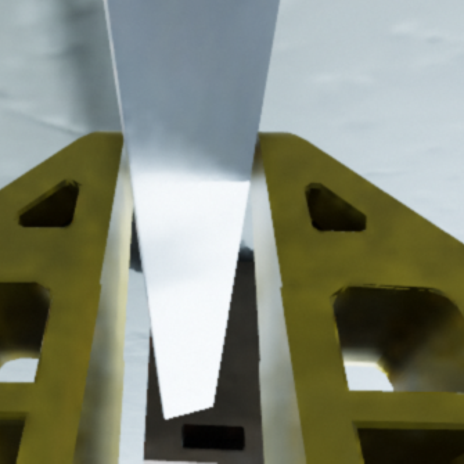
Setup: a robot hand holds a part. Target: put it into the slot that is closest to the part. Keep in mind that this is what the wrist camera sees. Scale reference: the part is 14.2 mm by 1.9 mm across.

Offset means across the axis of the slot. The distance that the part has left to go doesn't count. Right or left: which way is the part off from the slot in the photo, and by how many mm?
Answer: Left, 6.8 mm
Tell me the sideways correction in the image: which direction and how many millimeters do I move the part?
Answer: Right, 6.8 mm
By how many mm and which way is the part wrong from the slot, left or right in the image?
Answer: 6.8 mm left
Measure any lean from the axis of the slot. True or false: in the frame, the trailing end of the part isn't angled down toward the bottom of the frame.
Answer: False
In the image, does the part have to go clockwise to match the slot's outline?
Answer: Yes.
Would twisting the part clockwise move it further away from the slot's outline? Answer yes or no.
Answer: No
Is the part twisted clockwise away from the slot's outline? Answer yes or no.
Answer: No
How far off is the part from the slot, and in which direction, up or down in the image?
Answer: 0.7 mm up
